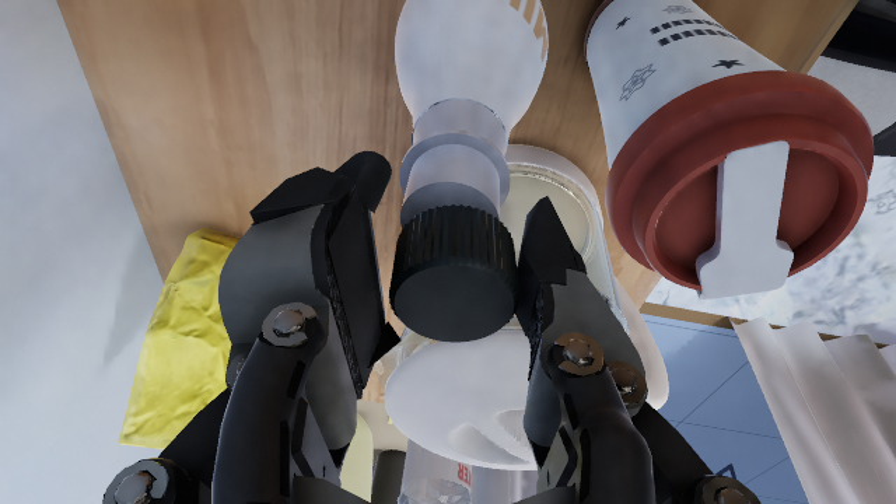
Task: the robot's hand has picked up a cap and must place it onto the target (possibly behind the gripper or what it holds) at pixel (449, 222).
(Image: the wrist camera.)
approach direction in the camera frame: [0.08, -0.69, 0.72]

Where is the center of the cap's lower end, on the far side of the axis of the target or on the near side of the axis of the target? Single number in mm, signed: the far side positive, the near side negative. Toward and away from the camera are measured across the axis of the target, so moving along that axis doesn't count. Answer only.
7.0

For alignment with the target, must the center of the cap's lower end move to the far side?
no
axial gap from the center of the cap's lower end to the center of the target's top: 2.8 mm

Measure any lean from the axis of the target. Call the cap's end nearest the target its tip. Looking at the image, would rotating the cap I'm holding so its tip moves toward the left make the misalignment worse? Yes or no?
Yes

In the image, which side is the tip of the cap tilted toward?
Left
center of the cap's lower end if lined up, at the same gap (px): (448, 229)
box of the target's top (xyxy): [399, 181, 499, 258]
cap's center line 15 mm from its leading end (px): (454, 292)
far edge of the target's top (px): (445, 258)
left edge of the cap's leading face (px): (396, 246)
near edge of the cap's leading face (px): (460, 204)
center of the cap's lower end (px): (455, 250)
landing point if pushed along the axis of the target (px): (456, 243)
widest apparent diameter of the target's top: 100 px
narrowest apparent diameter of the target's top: 76 px
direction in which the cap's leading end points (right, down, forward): [0.03, -0.69, 0.72]
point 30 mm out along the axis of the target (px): (438, 312)
